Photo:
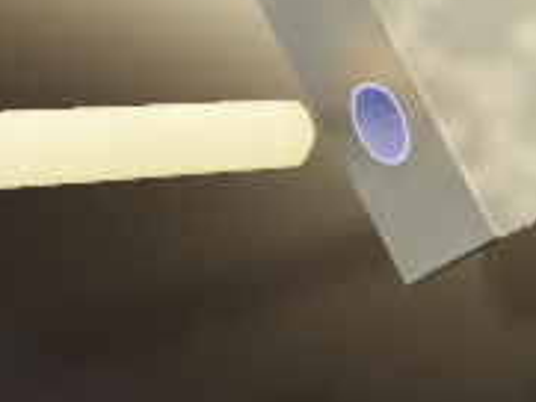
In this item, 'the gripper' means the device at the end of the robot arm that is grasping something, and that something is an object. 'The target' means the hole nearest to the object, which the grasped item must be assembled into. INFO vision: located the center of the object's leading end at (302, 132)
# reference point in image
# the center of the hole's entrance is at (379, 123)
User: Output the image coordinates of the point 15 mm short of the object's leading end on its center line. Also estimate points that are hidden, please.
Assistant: (144, 141)
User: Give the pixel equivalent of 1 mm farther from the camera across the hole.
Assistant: 7.1
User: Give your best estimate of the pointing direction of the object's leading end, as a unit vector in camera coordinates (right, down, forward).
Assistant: [0.78, -0.06, 0.62]
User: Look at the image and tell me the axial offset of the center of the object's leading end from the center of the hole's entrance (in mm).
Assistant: 2.8 mm
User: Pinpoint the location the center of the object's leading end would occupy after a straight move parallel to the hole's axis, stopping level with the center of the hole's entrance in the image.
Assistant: (328, 120)
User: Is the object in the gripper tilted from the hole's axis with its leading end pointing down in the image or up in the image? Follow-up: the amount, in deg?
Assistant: down, 17°
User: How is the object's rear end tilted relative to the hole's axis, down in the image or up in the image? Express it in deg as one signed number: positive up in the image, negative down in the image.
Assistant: 17
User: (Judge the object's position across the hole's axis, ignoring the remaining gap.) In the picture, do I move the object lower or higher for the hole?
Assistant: Move it lower in the picture.
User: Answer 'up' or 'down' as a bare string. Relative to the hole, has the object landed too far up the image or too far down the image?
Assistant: up
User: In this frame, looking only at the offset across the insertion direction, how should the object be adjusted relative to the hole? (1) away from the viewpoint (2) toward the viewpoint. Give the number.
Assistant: 2
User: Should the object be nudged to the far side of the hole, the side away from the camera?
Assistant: No
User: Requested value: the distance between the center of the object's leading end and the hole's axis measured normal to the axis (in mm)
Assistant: 6.8 mm
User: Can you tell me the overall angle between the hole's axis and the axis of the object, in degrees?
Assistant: 18°
